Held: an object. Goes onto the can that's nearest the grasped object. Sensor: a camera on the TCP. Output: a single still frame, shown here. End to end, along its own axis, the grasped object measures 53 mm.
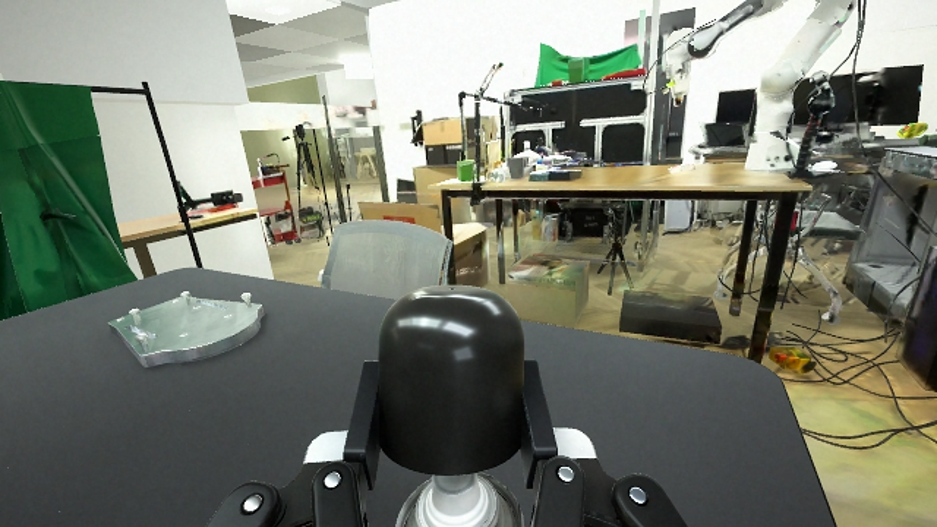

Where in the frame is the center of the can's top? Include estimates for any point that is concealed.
(454, 475)

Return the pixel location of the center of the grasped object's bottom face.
(451, 431)

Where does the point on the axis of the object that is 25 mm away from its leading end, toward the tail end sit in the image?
(451, 365)

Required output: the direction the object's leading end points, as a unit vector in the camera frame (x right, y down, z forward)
[-0.01, 1.00, 0.09]

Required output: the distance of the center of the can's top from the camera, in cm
16.4 cm

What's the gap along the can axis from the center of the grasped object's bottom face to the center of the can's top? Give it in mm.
16 mm

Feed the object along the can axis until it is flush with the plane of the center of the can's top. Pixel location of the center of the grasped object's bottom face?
(455, 465)

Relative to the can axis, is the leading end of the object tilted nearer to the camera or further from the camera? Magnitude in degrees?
nearer, 13°

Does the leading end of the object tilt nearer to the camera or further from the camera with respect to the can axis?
nearer

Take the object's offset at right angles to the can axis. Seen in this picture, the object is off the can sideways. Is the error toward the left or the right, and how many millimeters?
Toward the right, 1 mm

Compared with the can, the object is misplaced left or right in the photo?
Right

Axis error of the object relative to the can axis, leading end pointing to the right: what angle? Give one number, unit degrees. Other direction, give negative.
-6

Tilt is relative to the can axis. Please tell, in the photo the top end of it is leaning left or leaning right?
right

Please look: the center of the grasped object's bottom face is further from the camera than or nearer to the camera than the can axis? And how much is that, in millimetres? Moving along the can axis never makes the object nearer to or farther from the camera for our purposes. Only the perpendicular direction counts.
further, 5 mm

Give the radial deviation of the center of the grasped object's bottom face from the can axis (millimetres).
5 mm
